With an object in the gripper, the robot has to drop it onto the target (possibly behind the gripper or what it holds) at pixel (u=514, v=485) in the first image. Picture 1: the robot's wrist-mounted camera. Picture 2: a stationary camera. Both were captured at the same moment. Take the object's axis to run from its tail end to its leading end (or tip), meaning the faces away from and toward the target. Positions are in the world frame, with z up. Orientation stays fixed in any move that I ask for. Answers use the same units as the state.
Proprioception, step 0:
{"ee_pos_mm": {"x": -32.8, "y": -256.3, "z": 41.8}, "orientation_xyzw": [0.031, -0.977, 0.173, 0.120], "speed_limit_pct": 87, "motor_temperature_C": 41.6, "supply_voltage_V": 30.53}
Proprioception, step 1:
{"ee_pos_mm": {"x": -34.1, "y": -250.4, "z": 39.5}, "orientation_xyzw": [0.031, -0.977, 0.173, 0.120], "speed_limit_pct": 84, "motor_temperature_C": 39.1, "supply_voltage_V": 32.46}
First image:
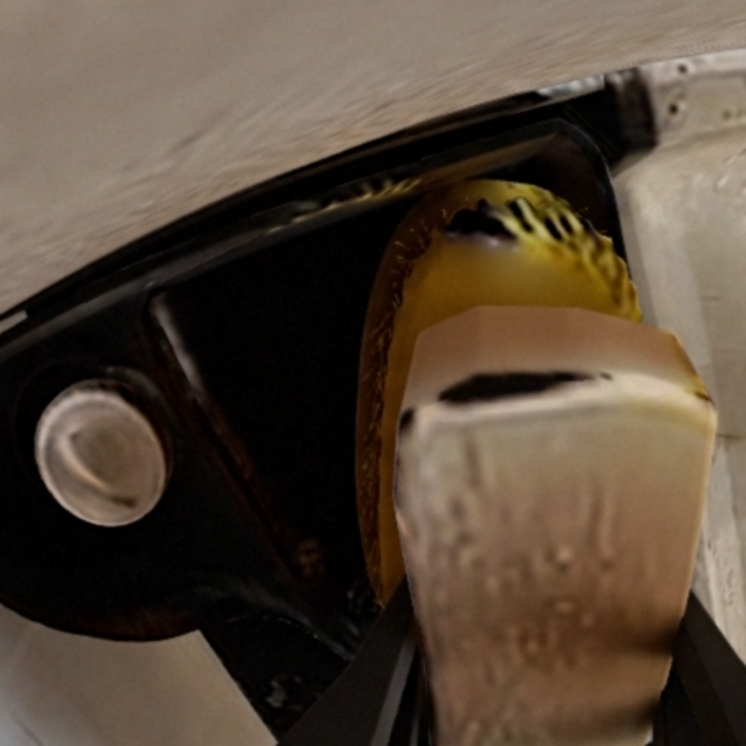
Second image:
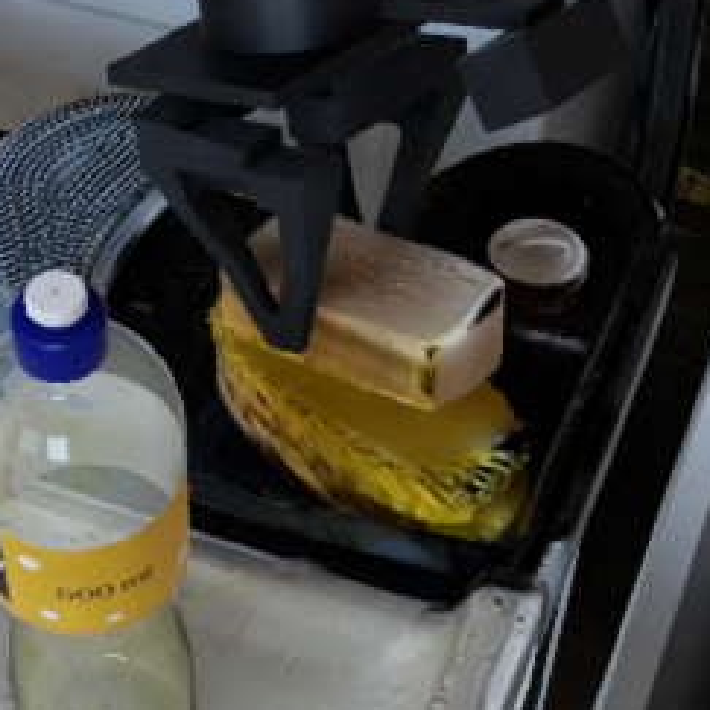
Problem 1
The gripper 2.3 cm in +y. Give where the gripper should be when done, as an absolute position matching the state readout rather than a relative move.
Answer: {"x": -34.1, "y": -227.4, "z": 39.5}
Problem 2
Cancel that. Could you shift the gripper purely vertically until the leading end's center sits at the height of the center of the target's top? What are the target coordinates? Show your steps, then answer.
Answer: Now at {"x": -34.1, "y": -250.4, "z": 39.5}
Move by {"x": 0.0, "y": 0.0, "z": -16.8}
x: -34.1 + 0.0 = -34.1
y: -250.4 + 0.0 = -250.4
z: 39.5 - 16.8 = 22.7
So: {"x": -34.1, "y": -250.4, "z": 22.7}
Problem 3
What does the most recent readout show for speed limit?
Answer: 84%
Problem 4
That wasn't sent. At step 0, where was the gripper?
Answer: {"x": -32.8, "y": -256.3, "z": 41.8}
